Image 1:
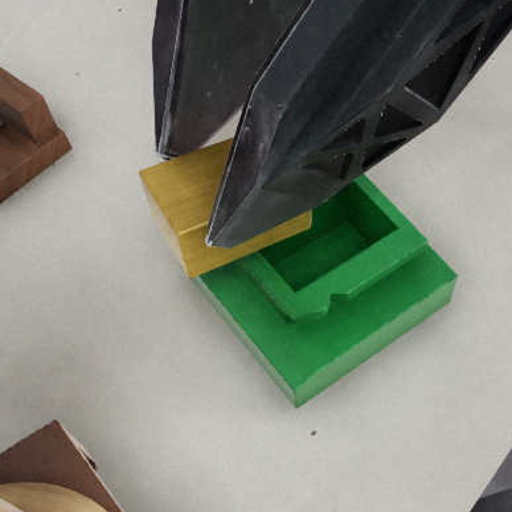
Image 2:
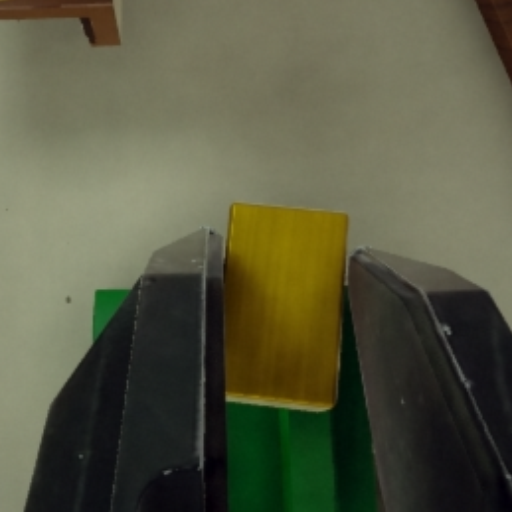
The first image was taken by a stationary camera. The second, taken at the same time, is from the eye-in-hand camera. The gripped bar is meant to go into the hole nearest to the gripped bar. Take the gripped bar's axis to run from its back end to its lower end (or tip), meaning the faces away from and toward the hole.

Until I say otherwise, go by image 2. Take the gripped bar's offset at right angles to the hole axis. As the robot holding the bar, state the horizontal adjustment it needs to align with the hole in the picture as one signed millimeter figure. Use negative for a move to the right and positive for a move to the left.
+6.6 mm

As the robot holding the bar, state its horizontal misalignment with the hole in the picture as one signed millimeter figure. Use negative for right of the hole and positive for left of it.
-6.6 mm

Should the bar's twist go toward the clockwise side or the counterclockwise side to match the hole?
counterclockwise

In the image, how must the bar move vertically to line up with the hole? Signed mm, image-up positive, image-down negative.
-16.4 mm
